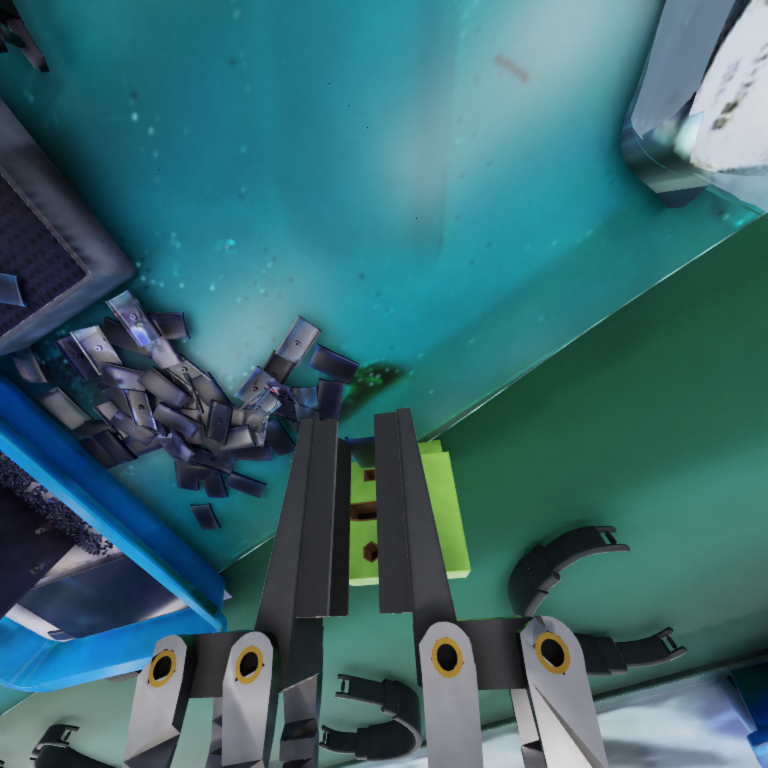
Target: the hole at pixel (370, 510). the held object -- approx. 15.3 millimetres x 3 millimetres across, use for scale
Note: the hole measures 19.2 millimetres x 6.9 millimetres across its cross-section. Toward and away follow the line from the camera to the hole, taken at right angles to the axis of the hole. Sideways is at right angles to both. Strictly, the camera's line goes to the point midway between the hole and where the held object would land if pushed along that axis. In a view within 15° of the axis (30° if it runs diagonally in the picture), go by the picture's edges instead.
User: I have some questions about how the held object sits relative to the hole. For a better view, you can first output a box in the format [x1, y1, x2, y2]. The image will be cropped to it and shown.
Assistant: [310, 420, 450, 560]
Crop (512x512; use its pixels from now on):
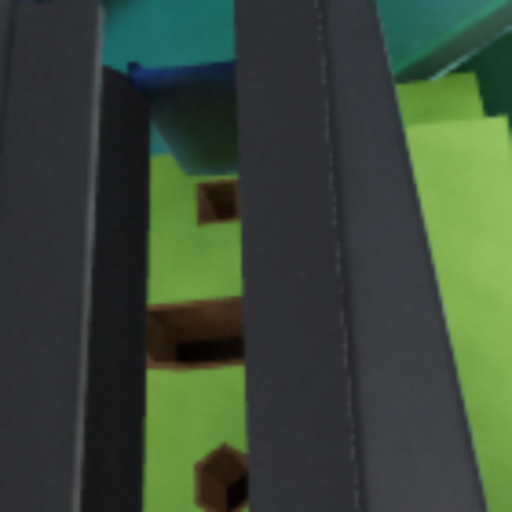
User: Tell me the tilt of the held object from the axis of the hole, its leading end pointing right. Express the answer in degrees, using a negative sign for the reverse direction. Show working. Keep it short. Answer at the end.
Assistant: Leading end at [244, 165]
20 mm back along its center line: [213, 97]
If it were straight, that would be at [212, 96]
The difference has a component of 1.1 px right
At about 9.34 px/mm, that's 1.1 / 9.34 = 0.1 mm
Its rear end leans asin(0.1 / 20) = 0° that way
So: 0
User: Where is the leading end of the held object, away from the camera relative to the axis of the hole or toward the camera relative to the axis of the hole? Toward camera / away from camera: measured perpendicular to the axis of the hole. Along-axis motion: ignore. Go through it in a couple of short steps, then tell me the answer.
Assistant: Leading end at [244, 165], hole at [221, 331]
Gap along the axis ≈ 14.9 mm
Pushed straight in, it lands at [264, 206]
Its miss has a component of 79.9 px away from the camera
Scale that way ≈ 7.6 px/mm
Offset = 79.9 / 7.6 = 10.5 mm
So: Away
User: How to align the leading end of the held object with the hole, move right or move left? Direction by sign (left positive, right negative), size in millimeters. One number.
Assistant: 12.8
